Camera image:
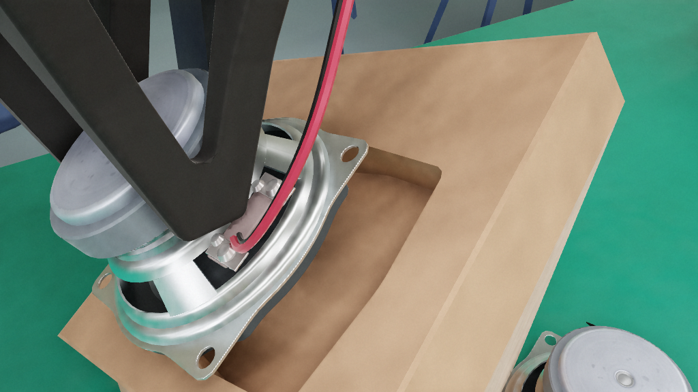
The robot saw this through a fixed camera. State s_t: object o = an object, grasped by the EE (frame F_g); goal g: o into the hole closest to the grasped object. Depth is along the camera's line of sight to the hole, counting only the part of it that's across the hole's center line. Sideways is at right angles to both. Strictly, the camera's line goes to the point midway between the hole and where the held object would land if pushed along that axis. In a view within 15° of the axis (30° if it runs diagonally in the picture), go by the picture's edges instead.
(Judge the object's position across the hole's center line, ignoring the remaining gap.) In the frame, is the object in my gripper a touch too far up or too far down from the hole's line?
down
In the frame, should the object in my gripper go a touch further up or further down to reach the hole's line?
up
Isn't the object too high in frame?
No
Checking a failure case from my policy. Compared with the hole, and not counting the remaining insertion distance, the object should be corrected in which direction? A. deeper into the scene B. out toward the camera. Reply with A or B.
B
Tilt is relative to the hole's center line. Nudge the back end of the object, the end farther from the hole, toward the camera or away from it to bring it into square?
Away from it
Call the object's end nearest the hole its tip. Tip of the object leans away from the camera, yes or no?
Yes
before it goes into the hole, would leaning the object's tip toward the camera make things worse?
no
